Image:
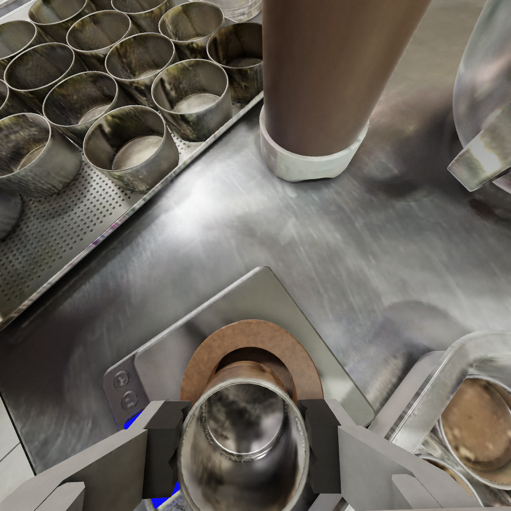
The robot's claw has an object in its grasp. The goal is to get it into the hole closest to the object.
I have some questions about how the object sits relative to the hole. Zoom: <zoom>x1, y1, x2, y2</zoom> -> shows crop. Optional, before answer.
<zoom>130, 261, 380, 511</zoom>
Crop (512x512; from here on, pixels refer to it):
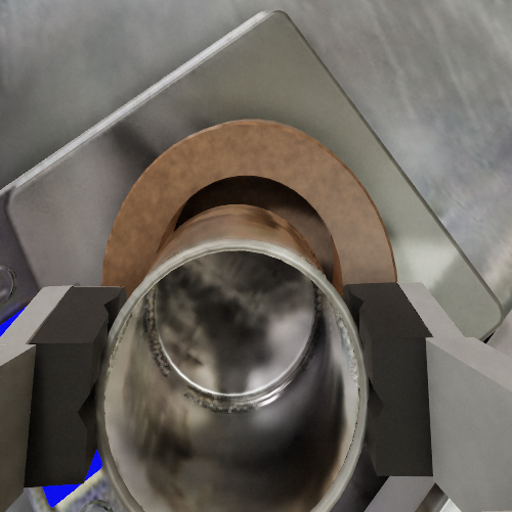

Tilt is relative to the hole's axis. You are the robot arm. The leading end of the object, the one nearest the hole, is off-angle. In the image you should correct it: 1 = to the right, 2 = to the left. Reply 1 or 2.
1

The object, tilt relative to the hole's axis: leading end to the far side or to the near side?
near side

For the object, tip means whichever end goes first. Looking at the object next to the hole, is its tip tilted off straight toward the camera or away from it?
Its tip is tilted off toward the camera.

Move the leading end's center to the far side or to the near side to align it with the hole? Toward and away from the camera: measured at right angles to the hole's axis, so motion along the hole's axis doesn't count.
near side

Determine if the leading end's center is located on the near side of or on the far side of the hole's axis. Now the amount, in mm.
3 mm to the far side

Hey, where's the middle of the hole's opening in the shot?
(246, 279)

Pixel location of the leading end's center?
(235, 299)

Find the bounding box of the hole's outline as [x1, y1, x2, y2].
[153, 175, 342, 398]

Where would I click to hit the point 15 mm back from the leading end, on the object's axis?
(234, 350)

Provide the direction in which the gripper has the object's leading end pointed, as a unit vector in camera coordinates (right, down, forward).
[-0.04, 0.18, 0.98]

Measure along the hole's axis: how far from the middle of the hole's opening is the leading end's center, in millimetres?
3 mm

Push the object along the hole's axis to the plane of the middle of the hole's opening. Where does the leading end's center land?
(237, 291)
